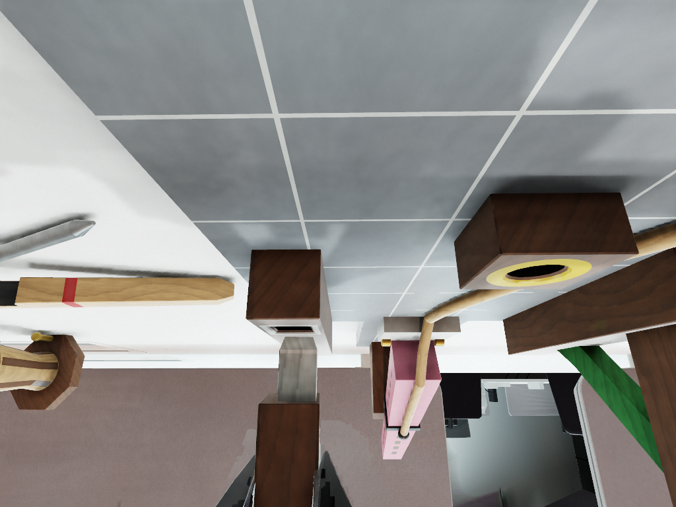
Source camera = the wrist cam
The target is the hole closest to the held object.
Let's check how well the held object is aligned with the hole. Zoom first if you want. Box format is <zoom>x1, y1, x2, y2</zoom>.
<zoom>180, 297, 390, 507</zoom>
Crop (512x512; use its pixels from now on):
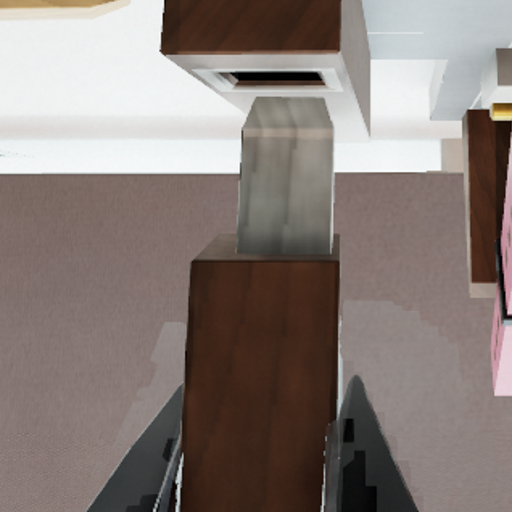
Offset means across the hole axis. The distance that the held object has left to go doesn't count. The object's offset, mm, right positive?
2.3 mm
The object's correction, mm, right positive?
-2.3 mm
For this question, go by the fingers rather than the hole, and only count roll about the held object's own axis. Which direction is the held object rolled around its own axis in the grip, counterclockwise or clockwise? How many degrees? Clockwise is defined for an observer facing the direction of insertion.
clockwise, 1°
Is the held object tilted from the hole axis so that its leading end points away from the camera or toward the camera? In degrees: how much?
toward, 7°
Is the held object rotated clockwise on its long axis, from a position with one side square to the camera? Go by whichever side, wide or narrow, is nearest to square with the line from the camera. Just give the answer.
no
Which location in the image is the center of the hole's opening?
(273,80)
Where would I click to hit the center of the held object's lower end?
(292,97)
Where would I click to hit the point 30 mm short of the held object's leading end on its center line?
(282,384)
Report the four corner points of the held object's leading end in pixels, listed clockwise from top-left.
(250,96), (328,97), (329,98), (259,97)
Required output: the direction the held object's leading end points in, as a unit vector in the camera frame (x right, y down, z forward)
[0.01, -0.97, 0.24]
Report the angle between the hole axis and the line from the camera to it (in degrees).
82°
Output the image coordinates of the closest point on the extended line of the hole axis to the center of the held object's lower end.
(272,99)
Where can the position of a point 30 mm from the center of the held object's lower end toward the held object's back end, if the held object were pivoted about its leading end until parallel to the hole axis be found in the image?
(282,392)
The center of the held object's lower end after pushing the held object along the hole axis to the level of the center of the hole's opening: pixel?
(292,78)
